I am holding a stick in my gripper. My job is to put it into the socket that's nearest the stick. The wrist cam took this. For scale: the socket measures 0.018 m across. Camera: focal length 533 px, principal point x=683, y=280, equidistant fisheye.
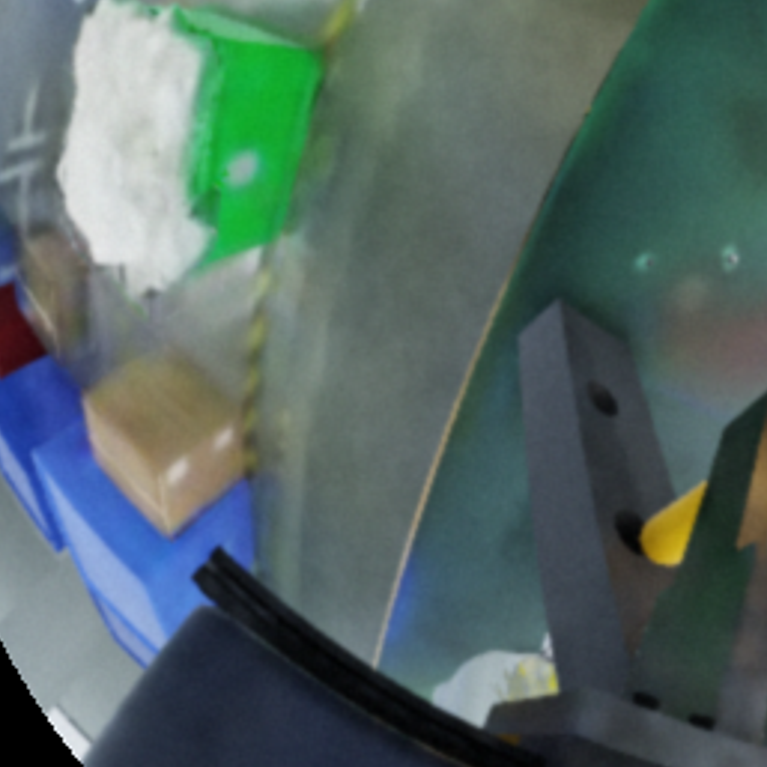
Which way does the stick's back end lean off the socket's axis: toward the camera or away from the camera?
toward
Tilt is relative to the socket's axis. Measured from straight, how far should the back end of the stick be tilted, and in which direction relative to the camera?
20°, away from the camera
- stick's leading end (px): x=660, y=543
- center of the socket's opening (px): x=634, y=531
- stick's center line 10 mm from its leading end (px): x=677, y=532
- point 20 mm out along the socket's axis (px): x=679, y=503
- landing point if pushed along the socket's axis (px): x=646, y=551
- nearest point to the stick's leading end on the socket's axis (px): x=647, y=523
